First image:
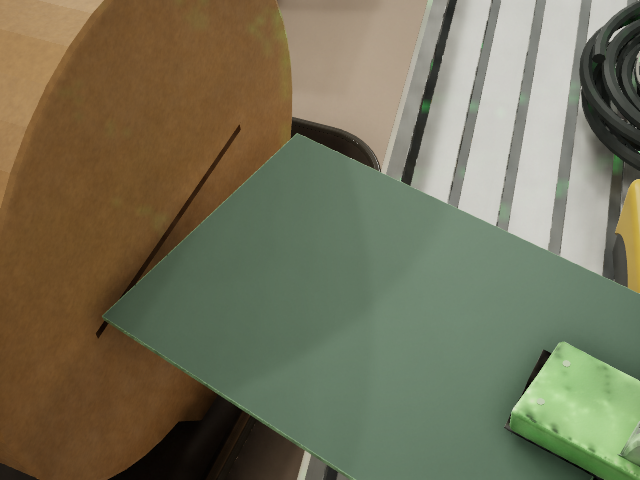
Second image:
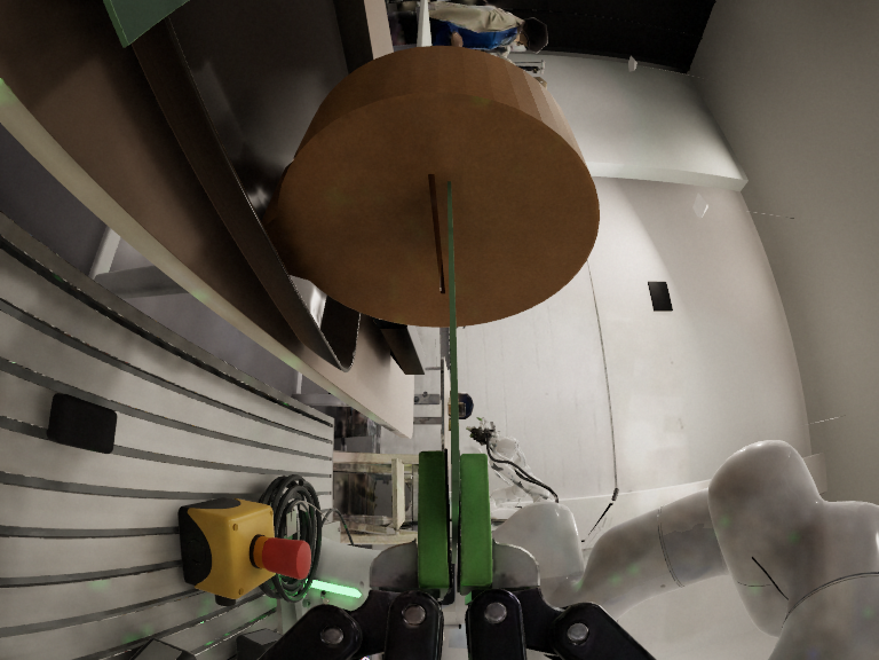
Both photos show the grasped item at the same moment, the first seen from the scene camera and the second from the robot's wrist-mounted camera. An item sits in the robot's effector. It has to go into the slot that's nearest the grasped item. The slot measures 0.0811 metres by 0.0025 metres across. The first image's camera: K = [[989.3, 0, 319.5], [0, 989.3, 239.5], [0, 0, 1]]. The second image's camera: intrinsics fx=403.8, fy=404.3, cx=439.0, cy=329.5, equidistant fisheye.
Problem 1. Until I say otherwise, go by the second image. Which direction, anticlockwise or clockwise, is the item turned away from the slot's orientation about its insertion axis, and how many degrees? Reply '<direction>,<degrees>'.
clockwise,2

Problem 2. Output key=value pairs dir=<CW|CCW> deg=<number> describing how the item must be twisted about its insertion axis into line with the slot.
dir=CCW deg=2

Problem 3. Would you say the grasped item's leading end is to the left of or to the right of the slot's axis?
Right

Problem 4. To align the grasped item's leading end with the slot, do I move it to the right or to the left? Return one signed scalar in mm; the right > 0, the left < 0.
-5.8

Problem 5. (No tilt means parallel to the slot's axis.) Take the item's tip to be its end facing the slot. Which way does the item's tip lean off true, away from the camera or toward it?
Away

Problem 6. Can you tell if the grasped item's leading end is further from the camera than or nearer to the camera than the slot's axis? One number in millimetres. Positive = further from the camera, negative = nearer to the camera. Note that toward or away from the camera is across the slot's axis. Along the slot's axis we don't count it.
+0.1

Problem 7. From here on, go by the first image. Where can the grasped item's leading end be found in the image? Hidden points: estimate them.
[206, 219]

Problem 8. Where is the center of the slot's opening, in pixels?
[174, 223]

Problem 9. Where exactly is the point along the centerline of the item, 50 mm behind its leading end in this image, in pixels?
[355, 300]

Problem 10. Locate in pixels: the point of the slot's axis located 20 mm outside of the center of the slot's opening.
[237, 242]

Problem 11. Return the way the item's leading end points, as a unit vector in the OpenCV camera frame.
[-0.79, -0.42, 0.44]

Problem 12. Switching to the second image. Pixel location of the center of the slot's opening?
[438, 242]

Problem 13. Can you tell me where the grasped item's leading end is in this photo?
[450, 261]

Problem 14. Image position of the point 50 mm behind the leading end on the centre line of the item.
[452, 342]

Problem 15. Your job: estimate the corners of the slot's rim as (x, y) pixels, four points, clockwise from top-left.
[428, 174], [434, 174], [445, 293], [440, 293]

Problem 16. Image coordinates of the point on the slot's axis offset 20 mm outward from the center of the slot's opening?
[437, 275]

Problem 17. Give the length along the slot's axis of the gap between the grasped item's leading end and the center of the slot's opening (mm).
11.4 mm

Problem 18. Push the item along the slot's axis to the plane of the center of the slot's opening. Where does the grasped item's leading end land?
[450, 243]

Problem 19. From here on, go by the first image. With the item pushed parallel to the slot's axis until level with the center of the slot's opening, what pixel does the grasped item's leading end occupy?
[170, 208]
